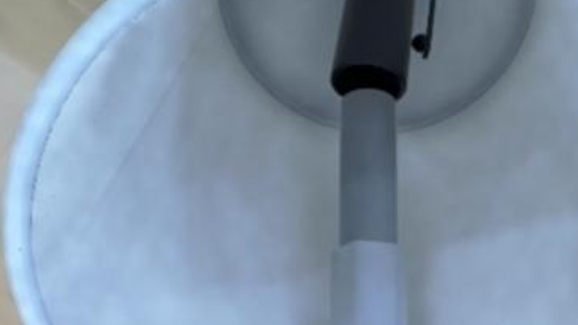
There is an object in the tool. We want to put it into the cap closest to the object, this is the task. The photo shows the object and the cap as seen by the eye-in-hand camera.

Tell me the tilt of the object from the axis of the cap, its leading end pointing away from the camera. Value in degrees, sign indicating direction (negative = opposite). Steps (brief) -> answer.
If it were straight, the object would be seen about 58° from end-on
It's seen about 57° from end-on
Its rear end leans 58 - 57 = 1° nearer to the camera, so its leading end points further from the camera
Answer: 1
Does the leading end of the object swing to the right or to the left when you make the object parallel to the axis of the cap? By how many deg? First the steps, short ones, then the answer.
Leading end at (368, 104)
30 mm back along its center line: (368, 275)
If it were straight, that would be at (345, 275)
The difference has a component of 22.8 px to the right
At about 6.76 px/mm, that's 22.8 / 6.76 = 3.4 mm
Its rear end leans asin(3.4 / 30) = 7° that way, so its leading end points to the left
Answer: Right, 7°
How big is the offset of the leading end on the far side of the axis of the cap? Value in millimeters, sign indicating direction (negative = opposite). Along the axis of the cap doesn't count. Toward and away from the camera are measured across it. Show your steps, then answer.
Leading end at (368, 104), cap at (368, 85)
Gap along the axis ≈ 3.1 mm
Pushed straight in, it lands at (370, 88)
Its miss has a component of 1.8 px further from the camera
Scale that way ≈ 3.44 px/mm
Offset = 1.8 / 3.44 = 0.5 mm
Answer: 0.5
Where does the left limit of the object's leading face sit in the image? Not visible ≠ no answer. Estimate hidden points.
(339, 103)
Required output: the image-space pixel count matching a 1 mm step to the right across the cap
6.3
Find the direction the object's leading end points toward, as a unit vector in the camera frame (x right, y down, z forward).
[-0.03, -0.90, 0.43]
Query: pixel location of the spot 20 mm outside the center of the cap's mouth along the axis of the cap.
(353, 195)
